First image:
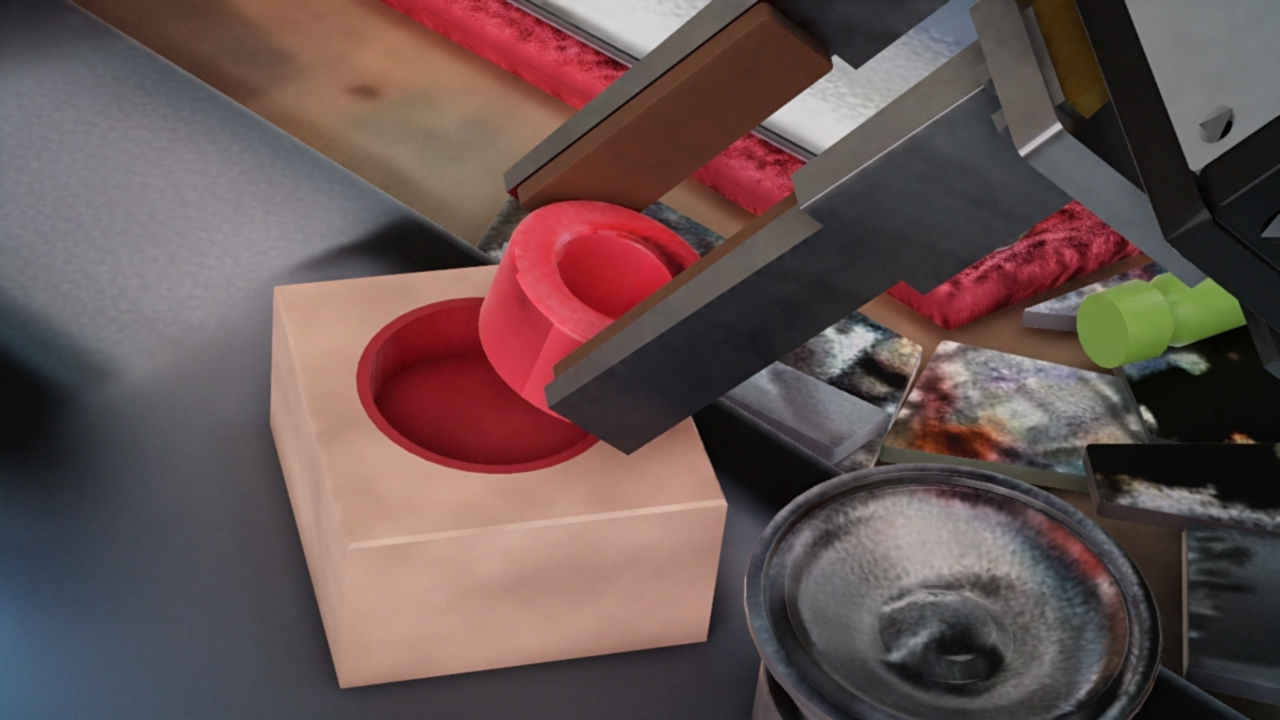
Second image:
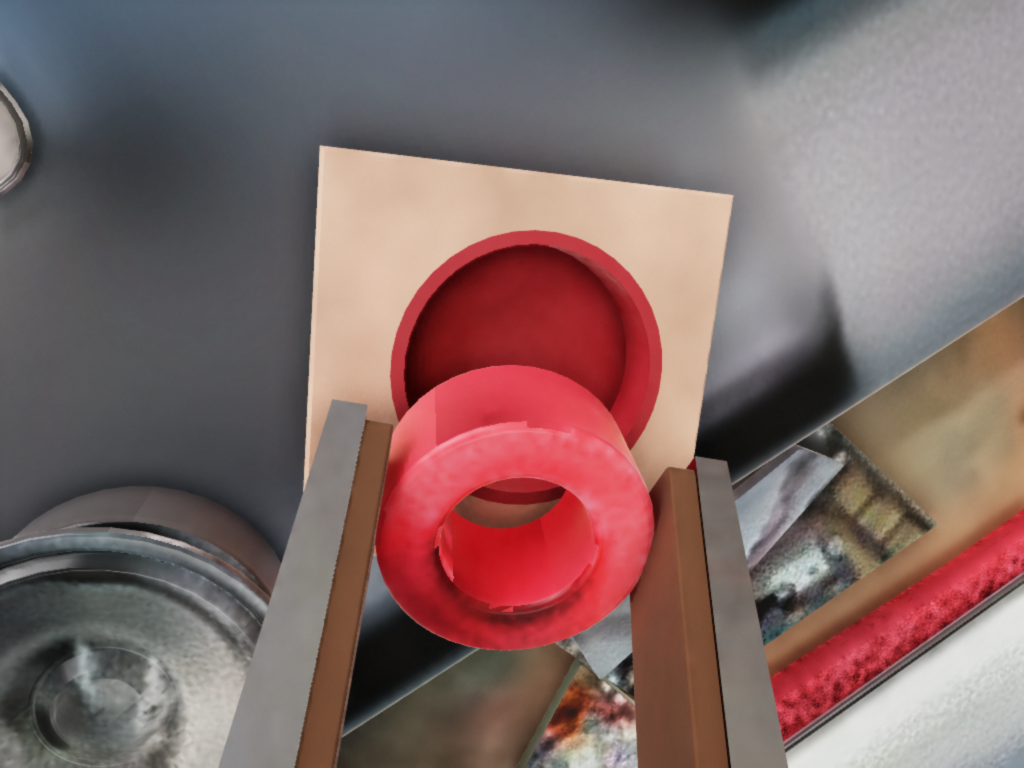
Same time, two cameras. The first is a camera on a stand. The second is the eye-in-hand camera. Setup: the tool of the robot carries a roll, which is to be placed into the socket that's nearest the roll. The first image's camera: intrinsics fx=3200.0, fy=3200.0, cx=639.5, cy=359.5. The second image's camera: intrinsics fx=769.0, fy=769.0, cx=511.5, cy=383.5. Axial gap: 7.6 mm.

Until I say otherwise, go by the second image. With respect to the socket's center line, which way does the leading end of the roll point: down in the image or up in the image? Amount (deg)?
up, 13 degrees
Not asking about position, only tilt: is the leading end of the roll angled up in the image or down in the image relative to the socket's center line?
up
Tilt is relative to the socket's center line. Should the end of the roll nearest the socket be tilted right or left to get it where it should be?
left
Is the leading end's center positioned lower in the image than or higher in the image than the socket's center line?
lower
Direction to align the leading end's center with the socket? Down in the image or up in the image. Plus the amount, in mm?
up, 11 mm
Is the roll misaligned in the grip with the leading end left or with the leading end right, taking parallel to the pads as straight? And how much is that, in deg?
left, 3 degrees
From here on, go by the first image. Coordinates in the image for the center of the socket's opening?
(489, 382)
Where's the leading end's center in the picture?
(582, 352)
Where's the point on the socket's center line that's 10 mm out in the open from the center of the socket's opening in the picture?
(494, 329)
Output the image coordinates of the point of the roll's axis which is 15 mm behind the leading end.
(617, 276)
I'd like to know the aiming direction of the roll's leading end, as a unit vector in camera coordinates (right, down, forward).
[-0.33, 0.69, 0.64]
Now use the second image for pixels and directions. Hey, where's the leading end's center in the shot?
(505, 473)
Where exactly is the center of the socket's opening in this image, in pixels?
(531, 372)
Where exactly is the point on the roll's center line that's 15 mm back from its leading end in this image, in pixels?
(517, 545)
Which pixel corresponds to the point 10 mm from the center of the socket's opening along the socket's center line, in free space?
(551, 388)
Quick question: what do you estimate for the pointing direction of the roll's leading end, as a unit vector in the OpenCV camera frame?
[-0.10, -0.42, 0.90]
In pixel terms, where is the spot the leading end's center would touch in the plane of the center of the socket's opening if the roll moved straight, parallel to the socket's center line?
(493, 455)
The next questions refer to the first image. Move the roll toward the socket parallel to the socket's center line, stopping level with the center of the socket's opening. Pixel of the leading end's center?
(577, 393)
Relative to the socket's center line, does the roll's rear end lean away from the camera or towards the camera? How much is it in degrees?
towards, 1 degree
